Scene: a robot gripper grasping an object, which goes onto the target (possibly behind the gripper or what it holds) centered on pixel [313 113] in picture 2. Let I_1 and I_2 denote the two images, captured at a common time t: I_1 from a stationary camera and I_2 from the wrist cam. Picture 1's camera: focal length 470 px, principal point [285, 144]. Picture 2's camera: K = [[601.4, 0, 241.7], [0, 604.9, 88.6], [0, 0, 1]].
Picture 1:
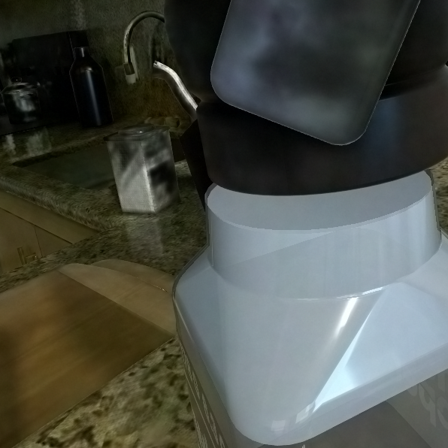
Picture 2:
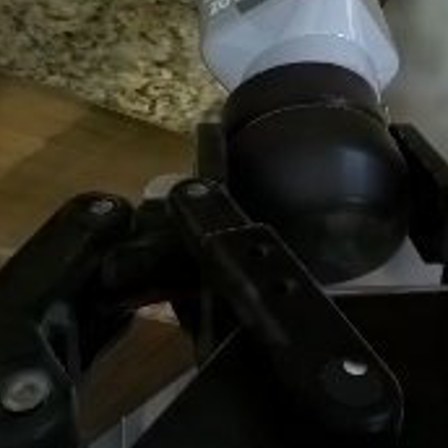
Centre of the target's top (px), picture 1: [316, 180]
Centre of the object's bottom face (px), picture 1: [329, 153]
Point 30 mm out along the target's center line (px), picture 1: [300, 16]
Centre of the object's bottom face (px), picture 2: [299, 117]
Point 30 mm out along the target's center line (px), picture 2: [331, 195]
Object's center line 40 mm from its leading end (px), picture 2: [318, 240]
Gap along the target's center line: 4 mm
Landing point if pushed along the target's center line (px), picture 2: [297, 108]
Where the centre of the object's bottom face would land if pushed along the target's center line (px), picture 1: [330, 170]

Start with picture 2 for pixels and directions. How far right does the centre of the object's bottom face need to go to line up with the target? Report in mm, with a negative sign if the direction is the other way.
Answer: 4

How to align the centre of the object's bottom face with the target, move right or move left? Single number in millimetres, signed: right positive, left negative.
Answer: 4

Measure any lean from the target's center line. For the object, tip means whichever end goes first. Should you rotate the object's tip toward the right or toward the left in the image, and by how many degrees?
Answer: Toward the left, 2°

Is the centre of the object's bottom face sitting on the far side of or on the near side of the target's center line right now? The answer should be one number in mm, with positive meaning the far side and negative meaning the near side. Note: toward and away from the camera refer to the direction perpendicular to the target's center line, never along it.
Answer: -3

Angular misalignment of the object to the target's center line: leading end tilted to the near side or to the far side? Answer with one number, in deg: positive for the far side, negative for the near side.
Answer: -2

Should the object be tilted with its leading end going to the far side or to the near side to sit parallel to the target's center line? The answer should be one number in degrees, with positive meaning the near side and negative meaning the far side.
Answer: -2
